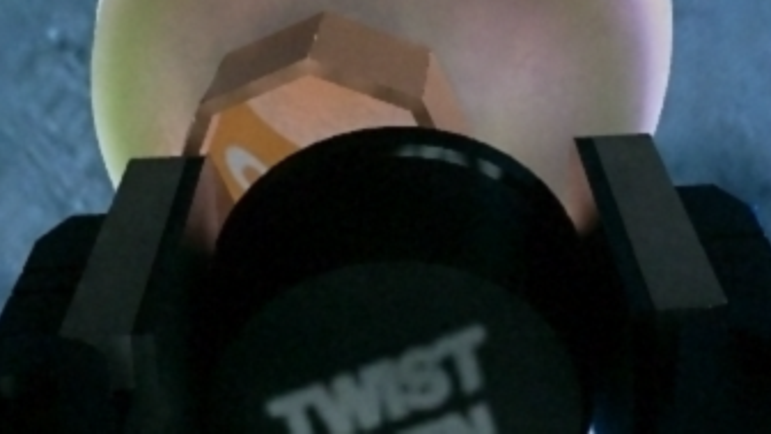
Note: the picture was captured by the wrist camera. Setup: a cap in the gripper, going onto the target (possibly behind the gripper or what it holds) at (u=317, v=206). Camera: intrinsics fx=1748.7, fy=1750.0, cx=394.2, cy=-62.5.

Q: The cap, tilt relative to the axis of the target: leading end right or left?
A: Left
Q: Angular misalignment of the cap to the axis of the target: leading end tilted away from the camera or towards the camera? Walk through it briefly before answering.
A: Leading end at (397, 291)
10 mm back along its center line: (399, 362)
If it were straight, that would be at (389, 346)
The difference has a component of 14.5 px away from the camera
At about 11.12 px/mm, that's 14.5 / 11.12 = 1.3 mm
Its tail end leans asin(1.3 / 10) = 7° that way, so its leading end points towards the camera
Answer: Towards
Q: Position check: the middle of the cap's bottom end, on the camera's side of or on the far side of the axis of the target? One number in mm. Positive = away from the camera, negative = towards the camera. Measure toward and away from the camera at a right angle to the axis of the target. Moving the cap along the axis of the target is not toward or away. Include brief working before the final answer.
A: Leading end at (397, 291), target at (317, 206)
Gap along the axis ≈ 3.7 mm
Pushed straight on, it lands at (400, 272)
Its miss has a component of 46.1 px away from the camera
Scale that way ≈ 10.4 px/mm
Offset = 46.1 / 10.4 = 4.4 mm
Answer: 4.4
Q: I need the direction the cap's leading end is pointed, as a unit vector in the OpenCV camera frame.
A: [-0.01, -0.40, 0.92]
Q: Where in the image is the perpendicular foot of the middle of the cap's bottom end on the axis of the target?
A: (312, 223)
